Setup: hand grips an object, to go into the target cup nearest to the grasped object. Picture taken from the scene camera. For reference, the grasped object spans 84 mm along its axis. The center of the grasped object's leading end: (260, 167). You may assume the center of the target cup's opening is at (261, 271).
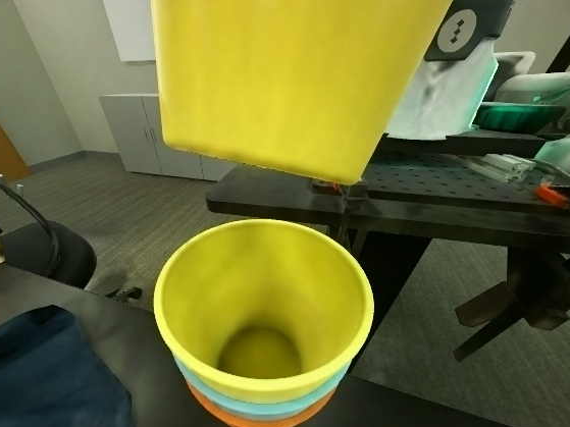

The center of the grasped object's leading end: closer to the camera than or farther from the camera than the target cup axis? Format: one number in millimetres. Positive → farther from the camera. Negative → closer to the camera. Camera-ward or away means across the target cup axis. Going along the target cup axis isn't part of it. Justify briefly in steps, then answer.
Lower end at (260, 167), target cup at (261, 271)
Gap along the axis ≈ 37.1 mm
Pushed straight in, it lands at (259, 257)
Its miss has a component of 14.3 px farther from the camera
Scale that way ≈ 1.72 px/mm
Offset = 14.3 / 1.72 = 8.3 mm
Final answer: 8.3
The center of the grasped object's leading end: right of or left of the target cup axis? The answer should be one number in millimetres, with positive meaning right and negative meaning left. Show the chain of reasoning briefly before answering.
Lower end at (260, 167), target cup at (261, 271)
Gap along the axis ≈ 37.1 mm
Pushed straight in, it lands at (259, 257)
Its miss has a component of 2.0 px left
Scale that way ≈ 2.5 px/mm
Offset = 2.0 / 2.5 = 0.8 mm
Final answer: -0.8
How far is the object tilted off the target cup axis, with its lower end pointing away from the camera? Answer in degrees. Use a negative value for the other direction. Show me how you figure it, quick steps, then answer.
If it were straight, the object would be seen about 72° from end-on
It's seen about 90° from end-on
Its top leans 90 - 72 = 18° farther from the camera, so its lower end points closer to the camera
Final answer: -18
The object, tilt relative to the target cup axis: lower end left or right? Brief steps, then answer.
Lower end at (260, 167)
30 mm back along its center line: (285, 46)
If it were straight, that would be at (262, 29)
The difference has a component of 24.5 px right
At about 4.18 px/mm, that's 24.5 / 4.18 = 5.9 mm
Its top leans asin(5.9 / 30) = 11° that way, so its lower end points left
Final answer: Left
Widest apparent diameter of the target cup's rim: 203 px
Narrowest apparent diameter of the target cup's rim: 156 px
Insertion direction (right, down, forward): [0.01, 0.79, 0.62]
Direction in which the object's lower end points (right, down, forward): [-0.19, 0.92, 0.34]
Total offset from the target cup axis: 8.3 mm
